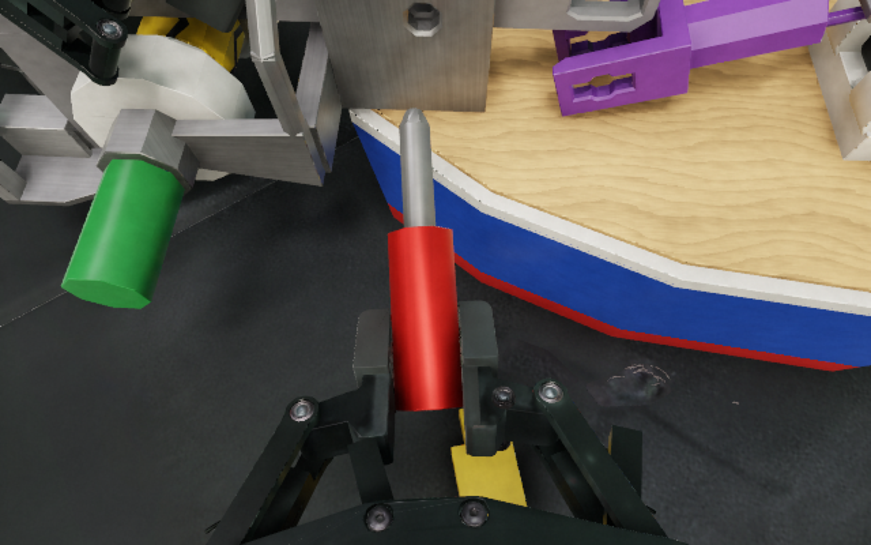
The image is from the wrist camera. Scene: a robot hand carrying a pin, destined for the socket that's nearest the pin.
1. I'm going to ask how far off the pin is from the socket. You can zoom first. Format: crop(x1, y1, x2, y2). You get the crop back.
crop(250, 0, 510, 260)
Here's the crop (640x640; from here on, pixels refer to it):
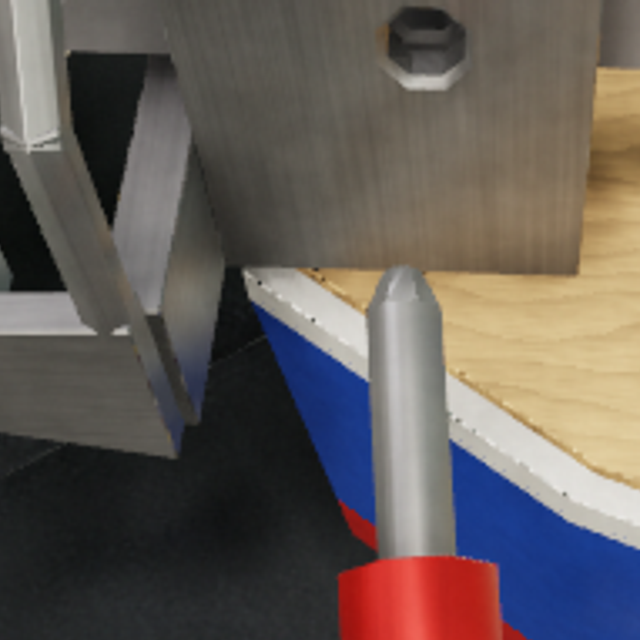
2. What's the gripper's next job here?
Swing the pin's tail end 8 degrees to the left and 13 degrees toward the viewer, pivoting on its leading end. Move the pin 2.3 mm toward the viewer. Then guide it straight in.
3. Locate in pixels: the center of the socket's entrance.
(425, 48)
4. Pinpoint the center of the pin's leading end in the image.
(402, 273)
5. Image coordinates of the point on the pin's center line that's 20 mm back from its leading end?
(411, 452)
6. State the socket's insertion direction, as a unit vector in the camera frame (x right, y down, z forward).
[0.06, -0.91, 0.41]
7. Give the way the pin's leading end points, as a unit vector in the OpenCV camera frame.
[-0.06, -0.98, 0.17]
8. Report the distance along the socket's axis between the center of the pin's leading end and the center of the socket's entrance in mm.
30.9 mm
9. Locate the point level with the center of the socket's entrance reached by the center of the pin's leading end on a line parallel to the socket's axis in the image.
(423, 64)
